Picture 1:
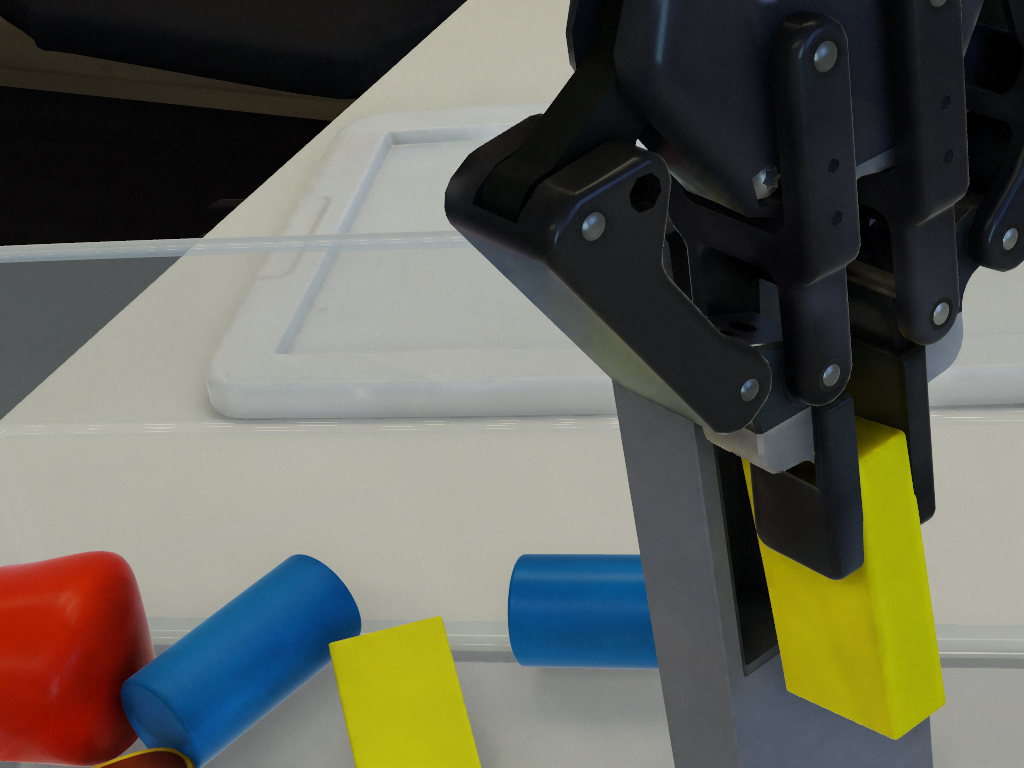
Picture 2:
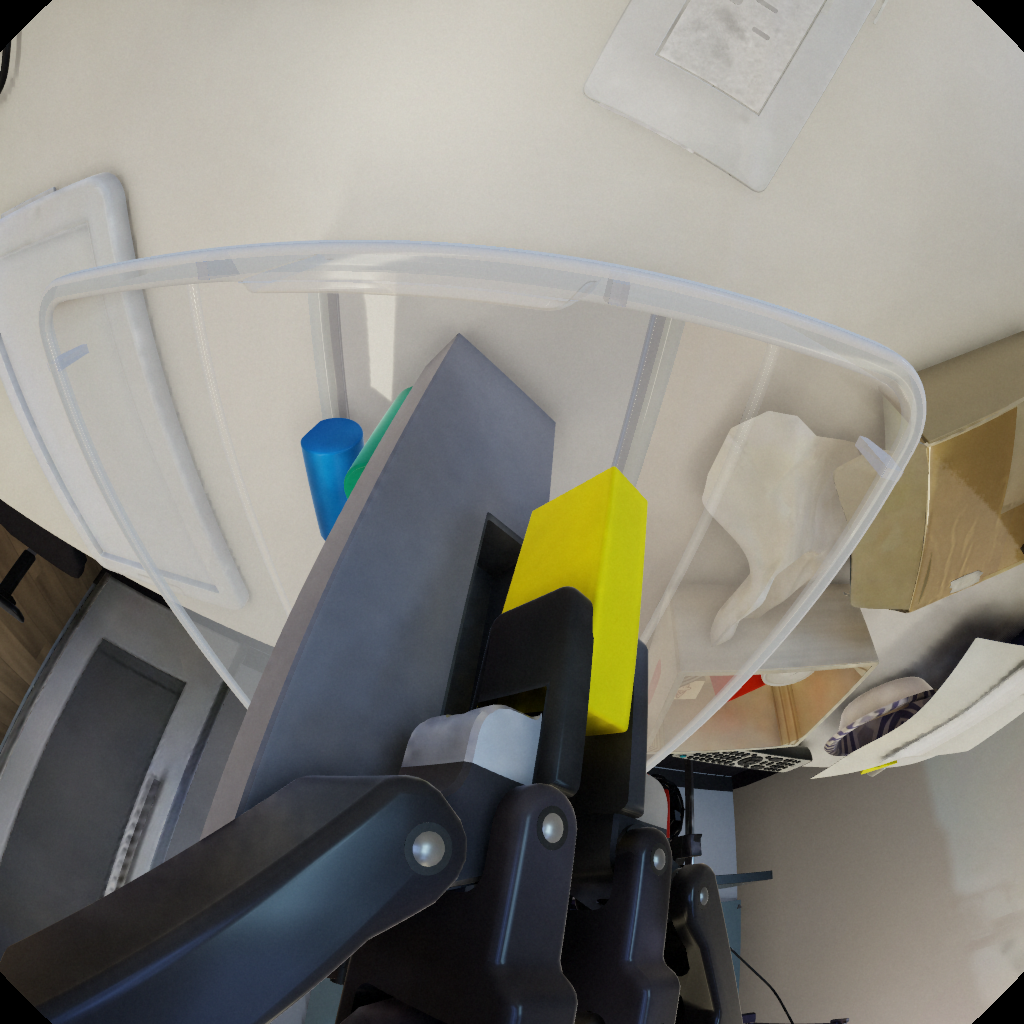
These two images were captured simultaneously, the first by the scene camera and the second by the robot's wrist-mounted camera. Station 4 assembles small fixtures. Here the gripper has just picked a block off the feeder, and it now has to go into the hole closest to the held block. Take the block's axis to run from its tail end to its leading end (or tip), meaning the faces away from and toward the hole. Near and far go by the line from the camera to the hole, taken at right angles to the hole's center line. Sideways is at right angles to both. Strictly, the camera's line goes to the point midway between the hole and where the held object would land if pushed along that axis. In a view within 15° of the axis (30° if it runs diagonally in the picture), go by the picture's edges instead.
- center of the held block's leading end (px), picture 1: (787, 546)
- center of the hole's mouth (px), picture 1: (764, 518)
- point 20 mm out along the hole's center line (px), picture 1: (840, 559)
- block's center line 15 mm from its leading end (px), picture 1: (844, 569)
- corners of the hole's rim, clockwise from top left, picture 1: (711, 405), (784, 359), (812, 618), (745, 667)
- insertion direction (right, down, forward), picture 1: [-0.63, -0.34, 0.70]
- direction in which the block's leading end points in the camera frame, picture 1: [-0.60, -0.22, 0.77]
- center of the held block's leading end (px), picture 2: (525, 615)
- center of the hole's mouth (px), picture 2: (495, 628)
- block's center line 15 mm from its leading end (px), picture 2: (573, 599)
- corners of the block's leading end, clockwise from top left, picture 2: (530, 509), (565, 540), (519, 743), (468, 718)
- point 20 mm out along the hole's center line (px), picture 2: (557, 598)
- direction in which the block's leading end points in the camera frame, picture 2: [-0.67, 0.38, 0.64]
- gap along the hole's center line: 8.1 mm
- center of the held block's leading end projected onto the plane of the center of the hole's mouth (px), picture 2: (502, 626)
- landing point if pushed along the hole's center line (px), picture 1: (757, 530)
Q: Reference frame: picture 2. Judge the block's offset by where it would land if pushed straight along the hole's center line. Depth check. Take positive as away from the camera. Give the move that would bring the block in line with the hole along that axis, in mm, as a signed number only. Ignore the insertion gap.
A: -2.7
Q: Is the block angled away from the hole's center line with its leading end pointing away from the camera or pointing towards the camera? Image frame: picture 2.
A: away
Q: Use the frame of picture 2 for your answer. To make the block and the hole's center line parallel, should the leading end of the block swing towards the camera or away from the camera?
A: towards
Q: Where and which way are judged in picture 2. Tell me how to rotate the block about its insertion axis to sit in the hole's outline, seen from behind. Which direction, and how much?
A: Counterclockwise, 2 degrees
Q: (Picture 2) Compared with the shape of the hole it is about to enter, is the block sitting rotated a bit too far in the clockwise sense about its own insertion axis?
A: Yes
